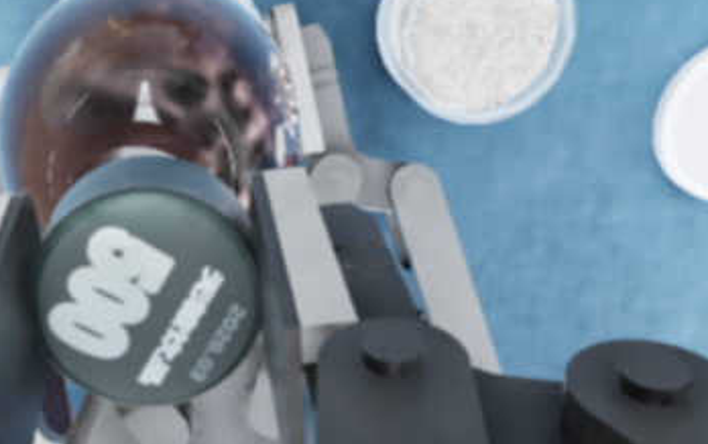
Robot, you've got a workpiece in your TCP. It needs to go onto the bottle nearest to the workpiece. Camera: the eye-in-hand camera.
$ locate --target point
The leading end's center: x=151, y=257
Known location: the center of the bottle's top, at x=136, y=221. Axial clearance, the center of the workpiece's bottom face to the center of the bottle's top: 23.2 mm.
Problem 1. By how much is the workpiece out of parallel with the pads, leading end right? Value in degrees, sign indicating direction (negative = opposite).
0

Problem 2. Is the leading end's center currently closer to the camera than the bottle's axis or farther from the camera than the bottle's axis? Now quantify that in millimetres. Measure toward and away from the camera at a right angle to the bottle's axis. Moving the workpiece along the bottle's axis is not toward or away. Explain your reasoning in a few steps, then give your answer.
Leading end at x=151, y=257, bottle at x=136, y=221
Gap along the axis ≈ 23.2 mm
Pushed straight on, it lands at x=156, y=202
Its miss has a component of 21.1 px closer to the camera
Scale that way ≈ 6.06 px/mm
Offset = 21.1 / 6.06 = 3.5 mm
Final answer: Closer, 3.5 mm
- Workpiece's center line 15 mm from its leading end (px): x=146, y=303
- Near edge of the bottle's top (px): x=146, y=146
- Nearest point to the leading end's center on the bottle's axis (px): x=127, y=278
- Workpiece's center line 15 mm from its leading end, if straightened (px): x=146, y=304
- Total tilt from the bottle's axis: 0 degrees
